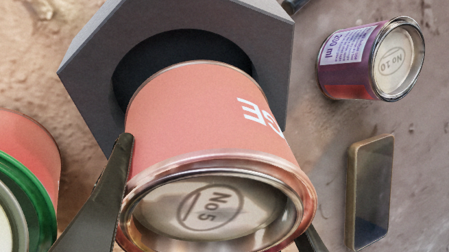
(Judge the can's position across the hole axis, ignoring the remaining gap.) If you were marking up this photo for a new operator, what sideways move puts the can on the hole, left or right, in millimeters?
Left, 5 mm
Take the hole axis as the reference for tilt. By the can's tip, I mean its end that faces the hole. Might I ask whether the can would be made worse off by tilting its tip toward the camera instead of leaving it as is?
No
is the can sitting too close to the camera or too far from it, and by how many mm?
too far from the camera, 8 mm
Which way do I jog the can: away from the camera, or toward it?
toward
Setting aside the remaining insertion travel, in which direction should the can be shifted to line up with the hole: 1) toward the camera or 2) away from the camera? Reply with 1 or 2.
1
